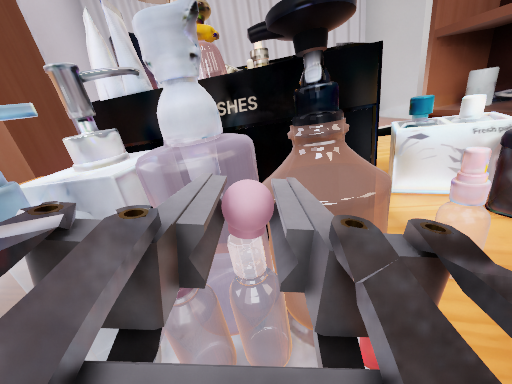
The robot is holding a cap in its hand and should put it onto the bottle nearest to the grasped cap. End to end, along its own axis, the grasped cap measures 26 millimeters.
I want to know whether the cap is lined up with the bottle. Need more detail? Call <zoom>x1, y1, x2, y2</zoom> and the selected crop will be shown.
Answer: <zoom>190, 170, 290, 270</zoom>
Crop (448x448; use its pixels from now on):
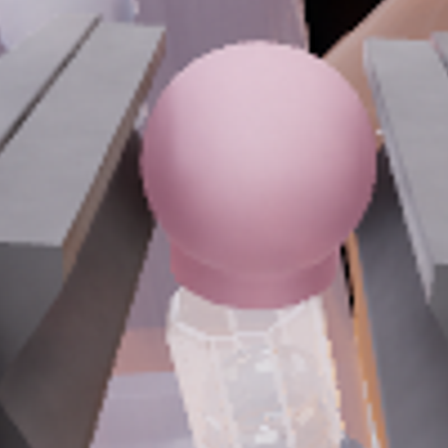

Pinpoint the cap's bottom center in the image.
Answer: (253, 260)

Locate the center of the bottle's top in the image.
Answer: (242, 294)

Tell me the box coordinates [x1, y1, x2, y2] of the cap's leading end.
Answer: [168, 216, 338, 312]

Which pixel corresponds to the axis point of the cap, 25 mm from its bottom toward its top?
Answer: (264, 56)

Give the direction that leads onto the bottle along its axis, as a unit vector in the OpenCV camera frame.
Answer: [0.16, 0.91, 0.38]

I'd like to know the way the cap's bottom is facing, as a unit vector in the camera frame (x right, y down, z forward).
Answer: [-0.06, 0.91, 0.41]

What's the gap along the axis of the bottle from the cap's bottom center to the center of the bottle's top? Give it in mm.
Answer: 4.3 mm

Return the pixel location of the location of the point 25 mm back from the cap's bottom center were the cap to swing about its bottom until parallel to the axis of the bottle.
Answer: (210, 57)

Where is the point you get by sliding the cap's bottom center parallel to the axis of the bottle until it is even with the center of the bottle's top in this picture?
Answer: (260, 291)

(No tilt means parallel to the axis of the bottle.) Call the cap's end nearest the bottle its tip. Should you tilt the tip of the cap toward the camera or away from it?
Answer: toward

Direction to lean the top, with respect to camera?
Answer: Away from the camera.

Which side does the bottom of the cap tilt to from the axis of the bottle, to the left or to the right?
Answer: Left
